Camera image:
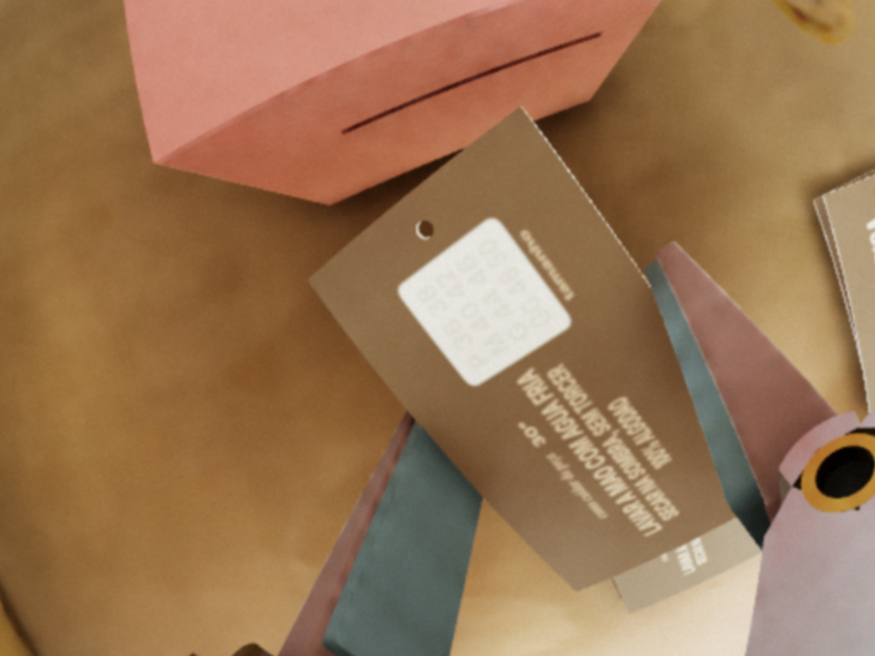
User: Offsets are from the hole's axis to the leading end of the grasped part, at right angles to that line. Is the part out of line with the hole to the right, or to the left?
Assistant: left
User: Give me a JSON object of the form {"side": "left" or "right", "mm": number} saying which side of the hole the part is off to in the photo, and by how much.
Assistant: {"side": "left", "mm": 18.9}
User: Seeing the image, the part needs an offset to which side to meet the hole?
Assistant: The right
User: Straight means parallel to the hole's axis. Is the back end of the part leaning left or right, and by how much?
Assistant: Right, 14°
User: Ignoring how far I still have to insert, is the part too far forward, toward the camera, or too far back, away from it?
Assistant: It's too far forward.
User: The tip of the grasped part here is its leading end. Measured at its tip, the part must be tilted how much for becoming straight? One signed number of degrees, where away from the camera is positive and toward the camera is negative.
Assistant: +2°
